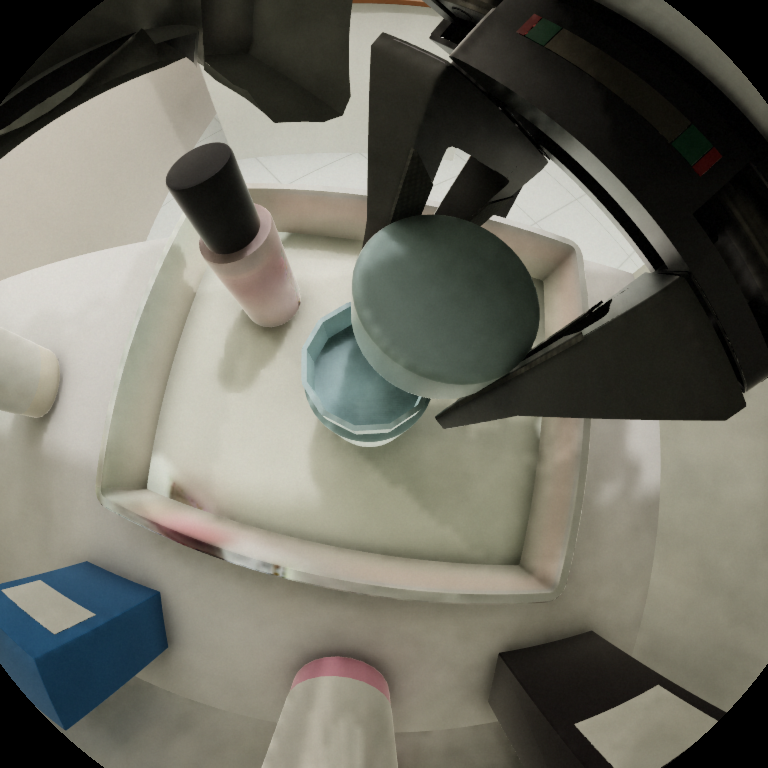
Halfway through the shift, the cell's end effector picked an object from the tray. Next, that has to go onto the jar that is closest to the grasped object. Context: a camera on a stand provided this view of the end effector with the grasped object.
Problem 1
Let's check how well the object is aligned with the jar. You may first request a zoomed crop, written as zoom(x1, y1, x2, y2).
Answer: zoom(190, 190, 540, 540)
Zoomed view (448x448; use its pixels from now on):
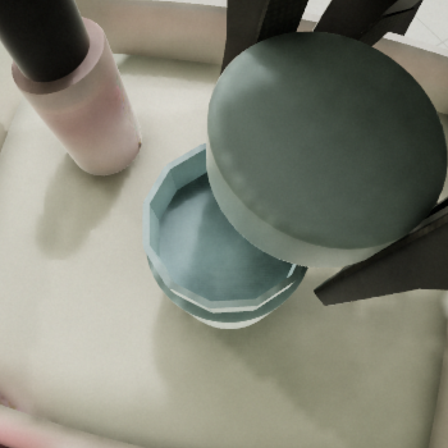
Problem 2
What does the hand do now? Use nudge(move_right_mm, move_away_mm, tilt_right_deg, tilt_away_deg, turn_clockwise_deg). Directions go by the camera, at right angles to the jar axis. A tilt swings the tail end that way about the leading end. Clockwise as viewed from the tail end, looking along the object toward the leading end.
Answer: nudge(-13.6, -13.4, -3, -3, 0)
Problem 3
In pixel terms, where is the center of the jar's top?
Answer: (228, 220)
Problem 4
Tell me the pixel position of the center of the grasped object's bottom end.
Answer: (314, 163)
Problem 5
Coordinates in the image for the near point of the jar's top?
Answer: (203, 306)
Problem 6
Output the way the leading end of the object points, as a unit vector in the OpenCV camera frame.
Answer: [-0.10, 0.25, 0.96]
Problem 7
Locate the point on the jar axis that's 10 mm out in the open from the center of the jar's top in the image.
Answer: (228, 204)
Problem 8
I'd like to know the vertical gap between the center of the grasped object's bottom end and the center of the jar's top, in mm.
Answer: 7.7
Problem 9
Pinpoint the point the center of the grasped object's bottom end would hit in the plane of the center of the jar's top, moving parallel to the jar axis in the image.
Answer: (307, 178)
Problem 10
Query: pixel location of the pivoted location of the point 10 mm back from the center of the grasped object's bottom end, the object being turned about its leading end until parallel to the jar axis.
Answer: (325, 140)
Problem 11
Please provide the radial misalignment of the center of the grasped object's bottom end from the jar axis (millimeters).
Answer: 19.1
